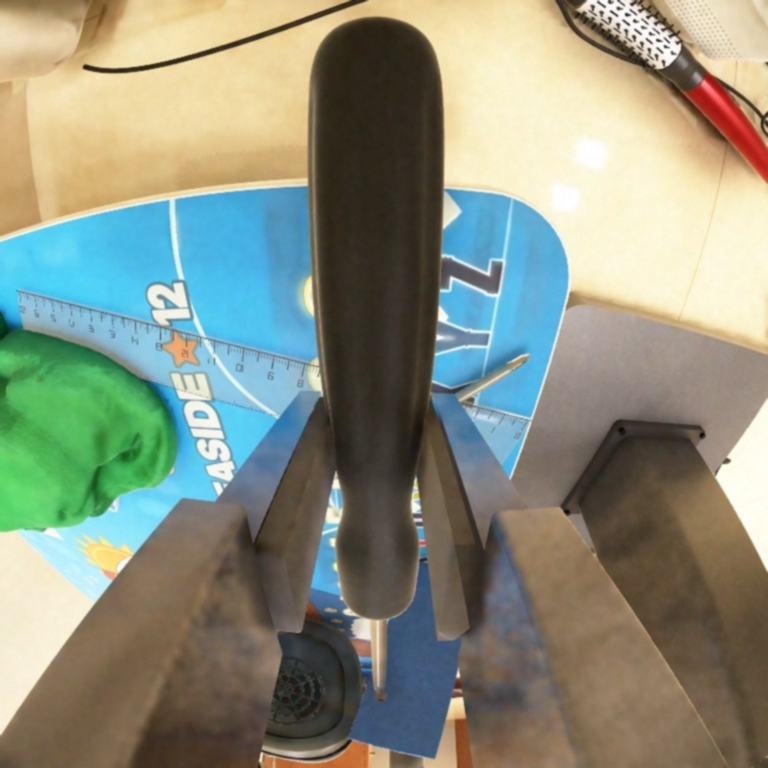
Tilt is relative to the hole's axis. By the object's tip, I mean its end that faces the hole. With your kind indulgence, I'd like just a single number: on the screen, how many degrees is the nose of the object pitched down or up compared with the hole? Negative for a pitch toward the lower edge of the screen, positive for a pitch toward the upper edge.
-12°
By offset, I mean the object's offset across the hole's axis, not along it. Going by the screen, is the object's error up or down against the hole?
The error is down on the screen.
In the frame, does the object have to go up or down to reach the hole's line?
It has to go up in the frame.
